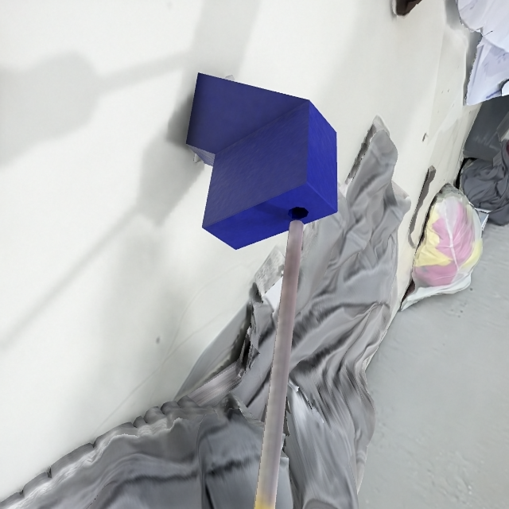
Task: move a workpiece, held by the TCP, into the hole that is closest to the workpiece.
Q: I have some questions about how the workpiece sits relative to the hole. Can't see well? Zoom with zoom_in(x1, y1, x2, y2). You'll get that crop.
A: zoom_in(220, 190, 360, 330)
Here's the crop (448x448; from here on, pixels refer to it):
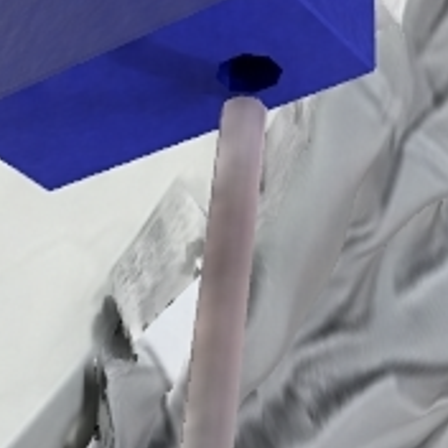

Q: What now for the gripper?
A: Swing the workpiece's tail end 4° to the right and 5° away from the viewer, pivoting on its leading end. Move the workpiece 2 mm toward the viewer. Then push it straight in.
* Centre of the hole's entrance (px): (248, 74)
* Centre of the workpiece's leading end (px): (244, 110)
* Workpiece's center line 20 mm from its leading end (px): (222, 274)
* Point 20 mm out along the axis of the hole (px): (240, 245)
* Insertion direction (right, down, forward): [0.09, -0.86, 0.50]
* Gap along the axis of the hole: 3 mm
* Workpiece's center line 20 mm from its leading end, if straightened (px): (235, 284)
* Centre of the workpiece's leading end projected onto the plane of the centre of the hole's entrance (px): (245, 86)
